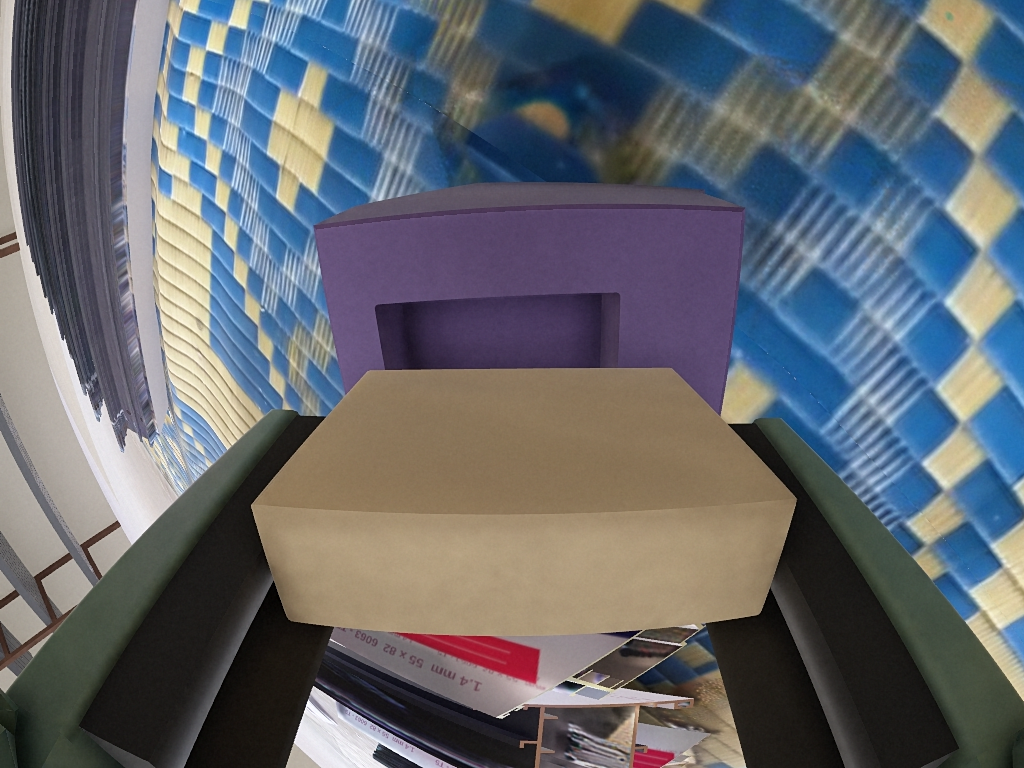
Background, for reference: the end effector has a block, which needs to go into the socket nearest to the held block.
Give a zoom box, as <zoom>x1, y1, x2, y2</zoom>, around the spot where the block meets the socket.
<zoom>110, 130, 740, 760</zoom>
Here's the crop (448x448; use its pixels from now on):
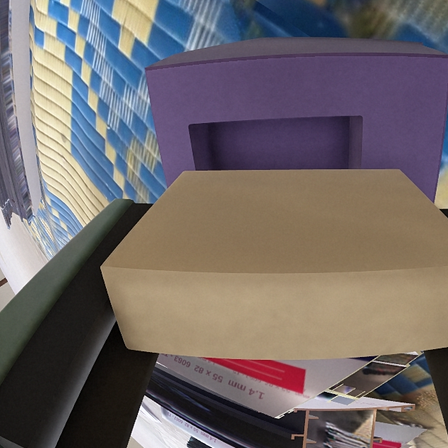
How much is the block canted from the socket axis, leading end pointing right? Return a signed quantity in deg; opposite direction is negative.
0
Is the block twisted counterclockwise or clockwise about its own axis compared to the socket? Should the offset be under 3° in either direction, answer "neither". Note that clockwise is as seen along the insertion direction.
neither
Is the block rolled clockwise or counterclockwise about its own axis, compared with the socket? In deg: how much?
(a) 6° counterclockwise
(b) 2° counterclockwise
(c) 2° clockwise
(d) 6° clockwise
c
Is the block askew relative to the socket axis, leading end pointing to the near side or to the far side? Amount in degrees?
9° to the far side
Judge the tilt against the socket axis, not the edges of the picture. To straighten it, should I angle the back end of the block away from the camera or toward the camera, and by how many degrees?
Away from the camera, 9 degrees
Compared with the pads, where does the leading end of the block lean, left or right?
left
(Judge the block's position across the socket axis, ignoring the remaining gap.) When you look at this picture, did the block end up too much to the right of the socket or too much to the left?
right
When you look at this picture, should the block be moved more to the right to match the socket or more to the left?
left
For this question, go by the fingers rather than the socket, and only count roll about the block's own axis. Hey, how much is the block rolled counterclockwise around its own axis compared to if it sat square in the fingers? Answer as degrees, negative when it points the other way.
+1
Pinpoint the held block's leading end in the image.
(292, 266)
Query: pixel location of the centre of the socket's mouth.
(279, 196)
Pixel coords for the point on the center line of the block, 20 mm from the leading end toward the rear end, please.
(293, 322)
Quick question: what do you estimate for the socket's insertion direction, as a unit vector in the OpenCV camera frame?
[0.01, -0.46, 0.89]
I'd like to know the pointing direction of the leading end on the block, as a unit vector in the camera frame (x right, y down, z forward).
[0.00, -0.32, 0.95]
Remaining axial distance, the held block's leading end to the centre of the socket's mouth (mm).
33.1 mm
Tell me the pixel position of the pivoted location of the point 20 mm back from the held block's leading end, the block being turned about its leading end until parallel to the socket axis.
(293, 333)
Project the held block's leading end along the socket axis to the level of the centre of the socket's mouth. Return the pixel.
(291, 196)
